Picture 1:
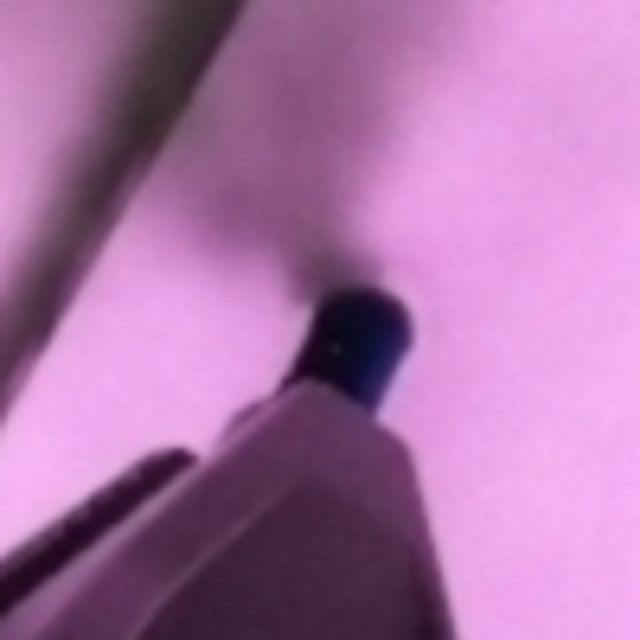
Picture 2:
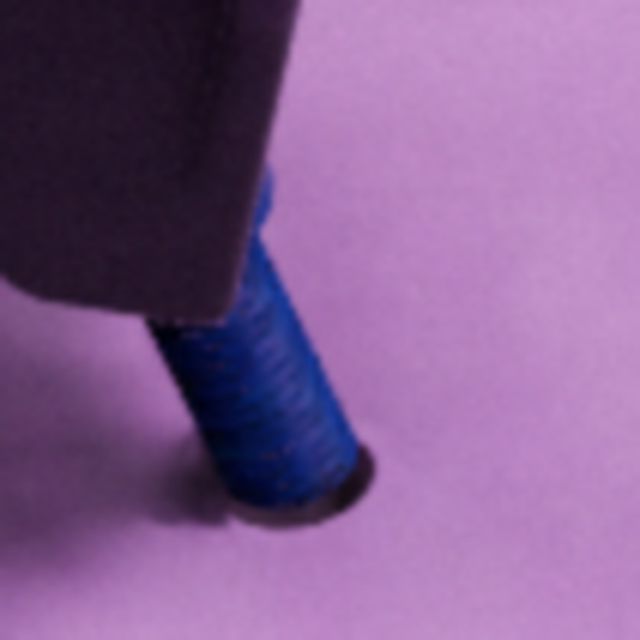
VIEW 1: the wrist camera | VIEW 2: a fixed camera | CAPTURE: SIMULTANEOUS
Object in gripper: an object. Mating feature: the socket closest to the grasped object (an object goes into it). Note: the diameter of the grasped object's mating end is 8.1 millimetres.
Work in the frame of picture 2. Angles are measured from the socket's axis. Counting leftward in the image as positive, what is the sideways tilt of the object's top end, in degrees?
10°
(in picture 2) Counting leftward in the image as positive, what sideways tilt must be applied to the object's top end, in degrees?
-10°
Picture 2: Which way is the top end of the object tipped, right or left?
It's tipped left.
